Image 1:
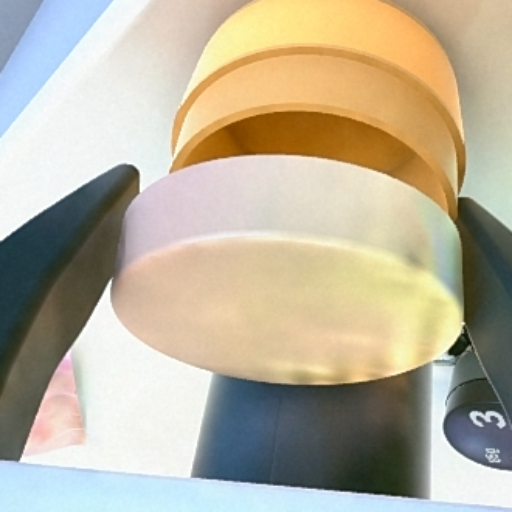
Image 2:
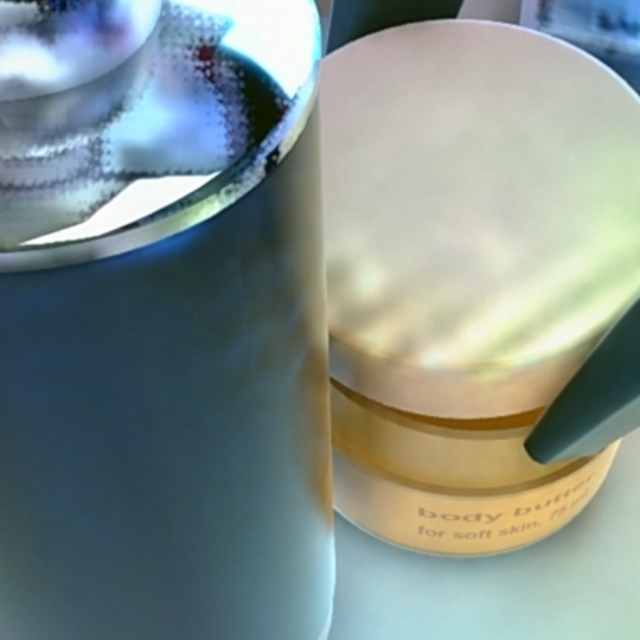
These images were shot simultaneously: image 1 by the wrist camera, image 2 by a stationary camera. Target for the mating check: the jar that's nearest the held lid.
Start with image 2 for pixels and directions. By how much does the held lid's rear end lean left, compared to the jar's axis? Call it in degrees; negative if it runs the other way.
6
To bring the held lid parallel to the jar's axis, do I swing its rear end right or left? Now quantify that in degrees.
6° right
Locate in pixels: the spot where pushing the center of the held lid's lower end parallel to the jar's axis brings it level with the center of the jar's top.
(465, 284)
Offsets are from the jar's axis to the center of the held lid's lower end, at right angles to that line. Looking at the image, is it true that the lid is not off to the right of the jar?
Yes
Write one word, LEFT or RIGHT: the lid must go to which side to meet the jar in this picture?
RIGHT
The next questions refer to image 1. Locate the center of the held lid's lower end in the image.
(290, 252)
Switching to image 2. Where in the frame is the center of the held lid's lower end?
(470, 240)
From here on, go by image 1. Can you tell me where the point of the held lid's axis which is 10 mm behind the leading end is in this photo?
(287, 293)
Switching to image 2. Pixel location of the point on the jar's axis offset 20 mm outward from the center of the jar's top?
(479, 219)
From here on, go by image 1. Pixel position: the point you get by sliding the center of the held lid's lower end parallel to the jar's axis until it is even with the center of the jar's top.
(296, 212)
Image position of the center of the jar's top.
(309, 215)
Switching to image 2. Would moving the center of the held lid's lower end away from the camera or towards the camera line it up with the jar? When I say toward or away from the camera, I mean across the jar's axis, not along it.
Towards
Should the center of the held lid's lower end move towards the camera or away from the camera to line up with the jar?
Towards
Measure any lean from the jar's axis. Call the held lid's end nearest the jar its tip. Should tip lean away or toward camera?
toward
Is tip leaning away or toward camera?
away
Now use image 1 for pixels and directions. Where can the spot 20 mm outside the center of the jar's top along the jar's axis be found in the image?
(299, 286)
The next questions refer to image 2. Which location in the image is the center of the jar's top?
(471, 296)
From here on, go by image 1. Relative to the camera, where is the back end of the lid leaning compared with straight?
Away from the camera
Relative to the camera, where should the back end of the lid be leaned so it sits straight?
Toward the camera
